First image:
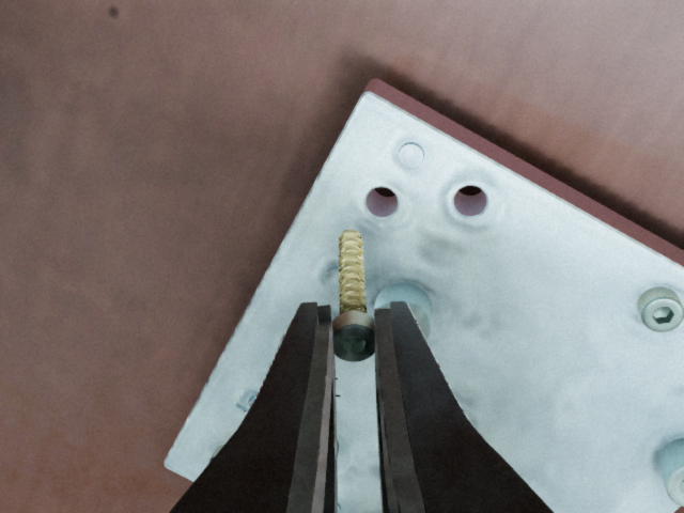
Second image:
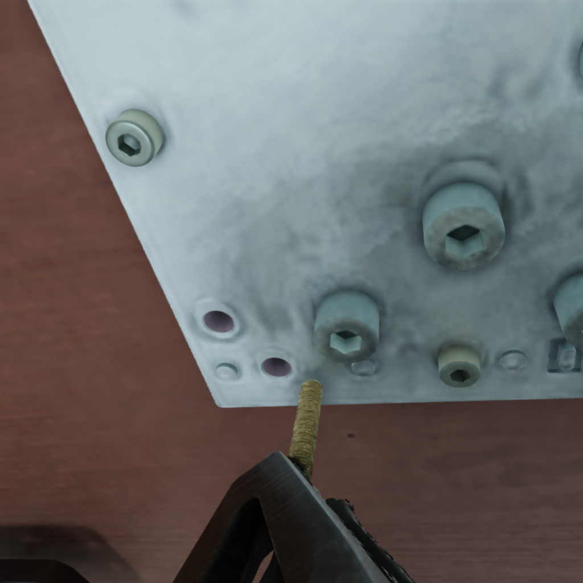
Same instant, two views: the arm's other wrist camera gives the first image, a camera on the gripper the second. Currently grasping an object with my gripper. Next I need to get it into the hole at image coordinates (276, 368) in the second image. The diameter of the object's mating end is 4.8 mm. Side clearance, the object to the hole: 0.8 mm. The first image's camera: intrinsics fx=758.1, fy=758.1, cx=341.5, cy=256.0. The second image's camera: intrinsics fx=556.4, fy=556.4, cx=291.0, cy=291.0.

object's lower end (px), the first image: (350, 236)
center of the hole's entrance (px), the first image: (381, 203)
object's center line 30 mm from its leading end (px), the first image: (353, 328)
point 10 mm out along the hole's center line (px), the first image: (375, 222)
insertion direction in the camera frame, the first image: [0.15, -0.43, 0.89]
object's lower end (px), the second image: (312, 385)
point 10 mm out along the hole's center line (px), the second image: (269, 403)
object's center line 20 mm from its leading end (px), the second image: (301, 451)
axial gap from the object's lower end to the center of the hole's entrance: 4 mm
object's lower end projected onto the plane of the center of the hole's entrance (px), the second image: (313, 373)
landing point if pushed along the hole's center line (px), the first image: (352, 229)
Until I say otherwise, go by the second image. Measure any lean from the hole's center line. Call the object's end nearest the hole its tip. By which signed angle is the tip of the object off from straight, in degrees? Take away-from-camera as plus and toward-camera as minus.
+12°
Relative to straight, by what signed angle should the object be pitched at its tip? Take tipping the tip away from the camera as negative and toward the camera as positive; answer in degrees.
+12°
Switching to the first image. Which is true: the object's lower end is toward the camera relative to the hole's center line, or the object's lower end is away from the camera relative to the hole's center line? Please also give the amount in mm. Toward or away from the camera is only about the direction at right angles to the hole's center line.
away, 8 mm
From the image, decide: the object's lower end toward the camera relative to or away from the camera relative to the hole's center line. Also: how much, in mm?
away, 8 mm
